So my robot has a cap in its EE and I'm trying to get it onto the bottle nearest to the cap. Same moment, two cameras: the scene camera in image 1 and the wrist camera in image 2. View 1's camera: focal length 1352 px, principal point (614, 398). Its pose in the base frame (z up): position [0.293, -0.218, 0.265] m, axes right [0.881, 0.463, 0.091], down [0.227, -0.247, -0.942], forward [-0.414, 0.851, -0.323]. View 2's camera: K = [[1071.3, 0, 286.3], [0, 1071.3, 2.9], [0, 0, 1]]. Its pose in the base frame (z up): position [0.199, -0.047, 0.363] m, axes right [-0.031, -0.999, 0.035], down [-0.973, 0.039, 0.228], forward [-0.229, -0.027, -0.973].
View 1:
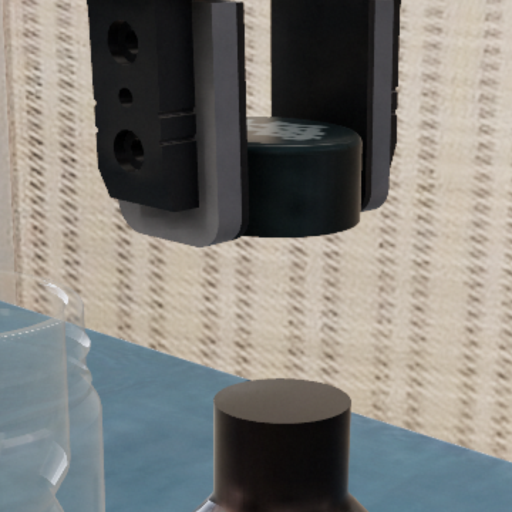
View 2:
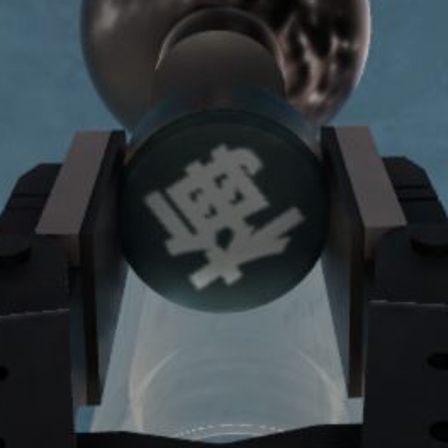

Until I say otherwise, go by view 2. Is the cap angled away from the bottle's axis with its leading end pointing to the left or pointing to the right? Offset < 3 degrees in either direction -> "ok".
ok
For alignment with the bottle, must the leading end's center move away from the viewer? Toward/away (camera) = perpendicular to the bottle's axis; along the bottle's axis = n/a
No
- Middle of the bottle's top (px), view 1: (283, 400)
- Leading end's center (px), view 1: (271, 217)
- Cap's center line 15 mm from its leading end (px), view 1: (271, 129)
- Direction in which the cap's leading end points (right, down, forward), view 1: [-0.08, 0.94, 0.34]
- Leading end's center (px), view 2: (224, 175)
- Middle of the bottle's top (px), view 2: (218, 95)
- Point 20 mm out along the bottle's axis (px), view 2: (215, 134)
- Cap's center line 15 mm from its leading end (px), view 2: (223, 218)
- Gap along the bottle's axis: 33.2 mm
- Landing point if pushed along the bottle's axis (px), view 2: (228, 103)
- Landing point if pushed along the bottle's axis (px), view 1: (270, 400)
